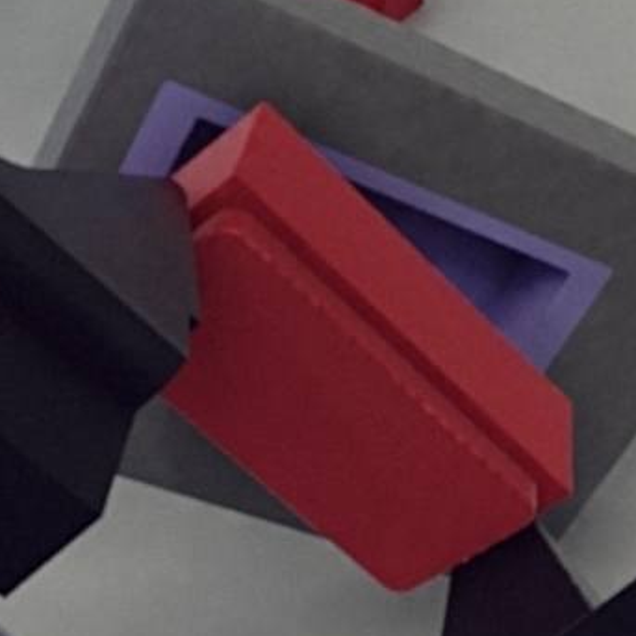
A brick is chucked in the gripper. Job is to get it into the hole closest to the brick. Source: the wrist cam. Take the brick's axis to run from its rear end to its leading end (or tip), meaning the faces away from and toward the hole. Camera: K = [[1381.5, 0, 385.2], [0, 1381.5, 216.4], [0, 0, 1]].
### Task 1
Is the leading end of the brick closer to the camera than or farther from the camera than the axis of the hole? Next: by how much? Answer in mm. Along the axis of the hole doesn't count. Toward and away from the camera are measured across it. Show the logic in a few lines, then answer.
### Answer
Leading end at [344, 317], hole at [343, 284]
Gap along the axis ≈ 14.0 mm
Pushed straight in, it lands at [331, 266]
Its miss has a component of 19.8 px closer to the camera
Scale that way ≈ 5.55 px/mm
Offset = 19.8 / 5.55 = 3.6 mm
Answer: 3.6 mm closer

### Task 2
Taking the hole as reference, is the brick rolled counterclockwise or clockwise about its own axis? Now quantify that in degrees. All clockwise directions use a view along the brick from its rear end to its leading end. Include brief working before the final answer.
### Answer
Across its leading end, its midline runs from [183, 166] to [489, 453]
Matched to the hole, that would run from [144, 213] to [533, 416]
So it's rolled about 18° clockwise
Answer: 18 degrees clockwise

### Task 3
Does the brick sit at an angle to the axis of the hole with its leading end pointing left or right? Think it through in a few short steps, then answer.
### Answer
Leading end at [344, 317]
20 mm back along its center line: [323, 407]
If it were straight, that would be at [366, 402]
The difference has a component of 42.8 px left
At about 7.7 px/mm, that's 42.8 / 7.7 = 5.6 mm
Its rear end leans asin(5.6 / 20) = 16° that way, so its leading end points right
Answer: right
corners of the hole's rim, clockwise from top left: [197, 115], [571, 272], [467, 426], [101, 296]
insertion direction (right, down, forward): [-0.17, -0.49, 0.86]
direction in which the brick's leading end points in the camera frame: [0.11, -0.52, 0.85]
